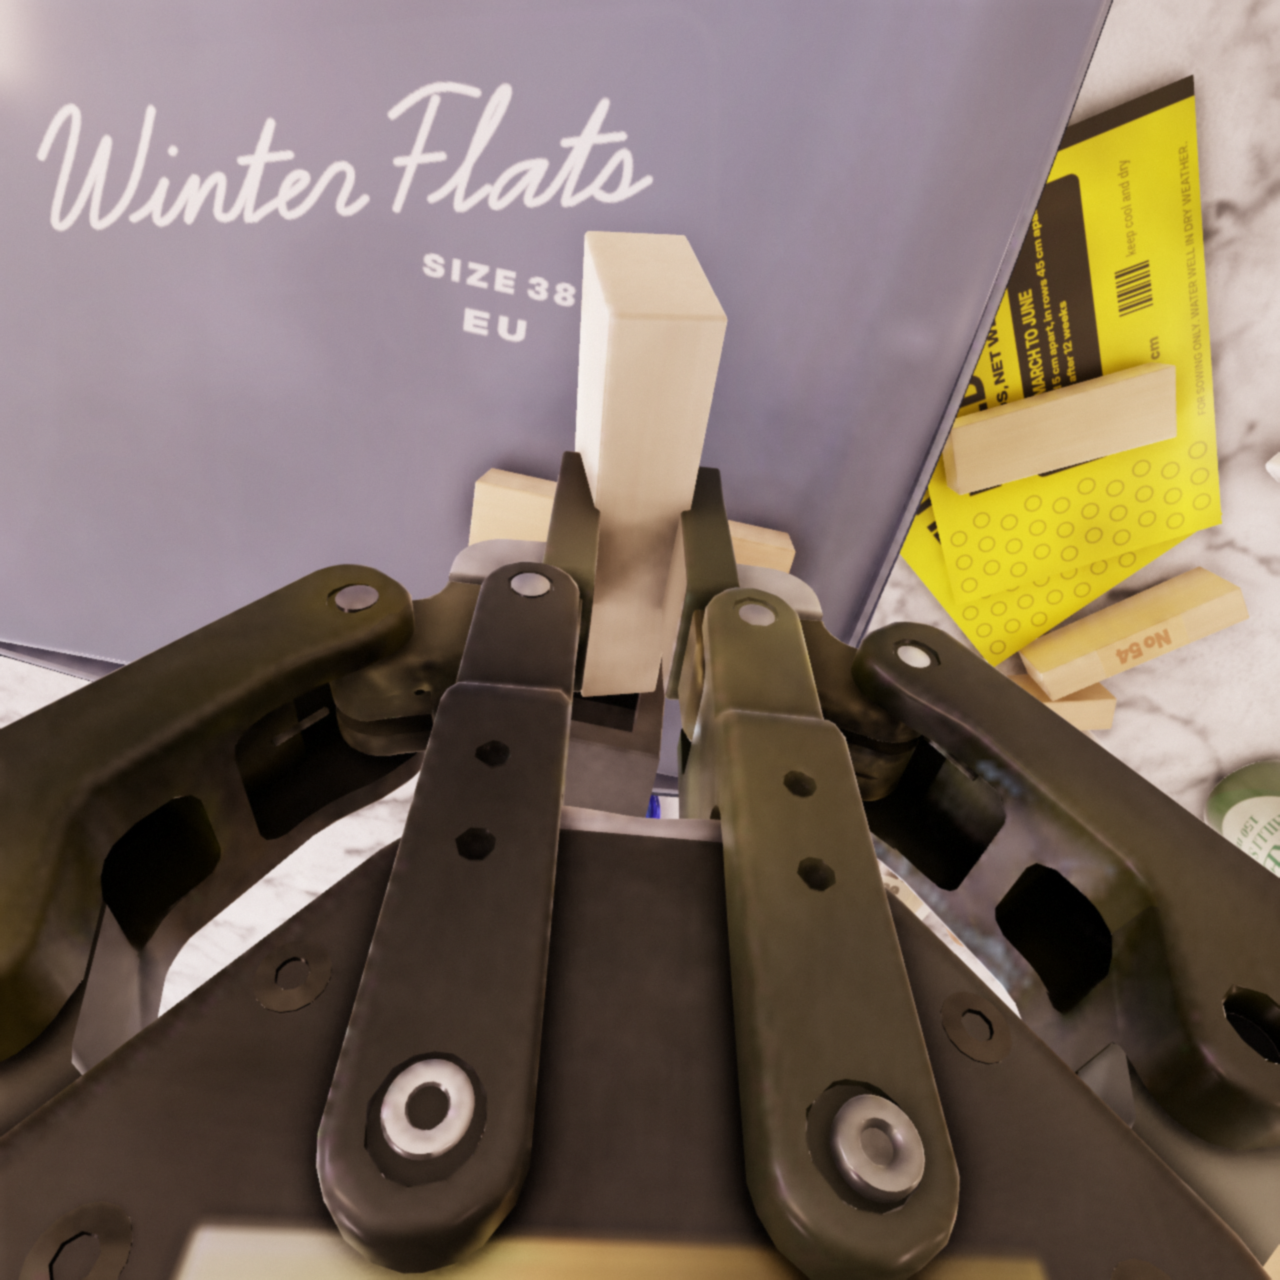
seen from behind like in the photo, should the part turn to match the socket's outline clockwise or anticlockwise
clockwise
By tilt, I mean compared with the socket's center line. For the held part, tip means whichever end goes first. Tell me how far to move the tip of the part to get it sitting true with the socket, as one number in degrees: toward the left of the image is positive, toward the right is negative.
3.0°
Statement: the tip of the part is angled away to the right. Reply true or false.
true
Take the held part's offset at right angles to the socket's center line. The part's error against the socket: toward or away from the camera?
Away
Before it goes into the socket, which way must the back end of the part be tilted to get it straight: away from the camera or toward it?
The back end must be tilted 23.3° away from the camera.
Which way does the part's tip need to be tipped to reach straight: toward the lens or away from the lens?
Toward the lens, by 23.3°.
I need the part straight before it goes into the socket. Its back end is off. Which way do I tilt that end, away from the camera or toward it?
Away from the camera.
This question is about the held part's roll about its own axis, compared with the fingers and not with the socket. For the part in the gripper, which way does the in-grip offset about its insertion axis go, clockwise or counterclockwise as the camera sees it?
counterclockwise
